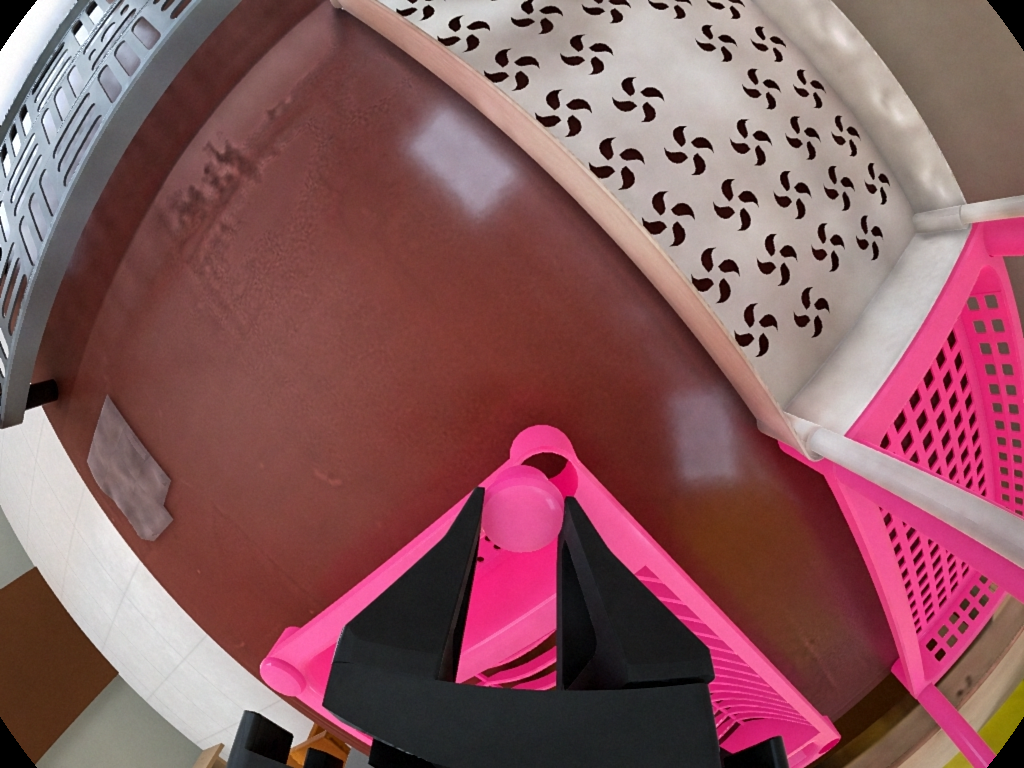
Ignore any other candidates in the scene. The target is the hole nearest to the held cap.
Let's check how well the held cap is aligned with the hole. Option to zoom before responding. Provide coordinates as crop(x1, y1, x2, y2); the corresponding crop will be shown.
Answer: crop(430, 390, 610, 570)
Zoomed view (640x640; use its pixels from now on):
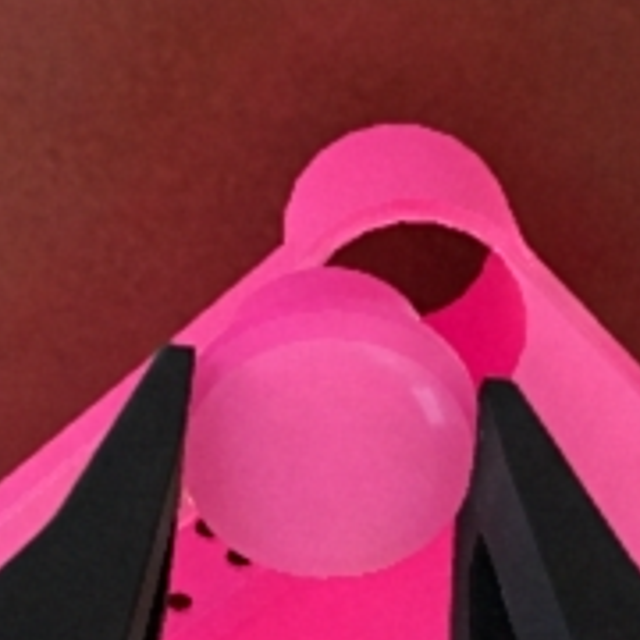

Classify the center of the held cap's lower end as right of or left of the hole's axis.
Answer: left

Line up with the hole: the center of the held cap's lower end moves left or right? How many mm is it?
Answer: 9.7 mm right

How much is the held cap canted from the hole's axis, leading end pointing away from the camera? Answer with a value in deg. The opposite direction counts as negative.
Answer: -5.0

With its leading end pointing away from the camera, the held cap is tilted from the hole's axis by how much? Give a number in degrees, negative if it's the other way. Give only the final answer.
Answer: -5.0

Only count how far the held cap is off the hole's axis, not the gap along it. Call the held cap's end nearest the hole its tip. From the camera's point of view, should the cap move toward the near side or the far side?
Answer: Toward the near side.

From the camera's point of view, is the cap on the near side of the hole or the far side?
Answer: The far side.

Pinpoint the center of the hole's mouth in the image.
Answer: (414, 326)

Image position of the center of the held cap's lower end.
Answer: (324, 360)

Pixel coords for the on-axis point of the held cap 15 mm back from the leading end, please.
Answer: (327, 436)

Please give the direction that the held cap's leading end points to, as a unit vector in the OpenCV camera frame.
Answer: [0.00, -0.25, 0.97]

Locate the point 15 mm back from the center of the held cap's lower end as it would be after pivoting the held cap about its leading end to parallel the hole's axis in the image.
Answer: (325, 424)

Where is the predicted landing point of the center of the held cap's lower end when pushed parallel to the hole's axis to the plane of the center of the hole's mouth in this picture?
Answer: (324, 354)
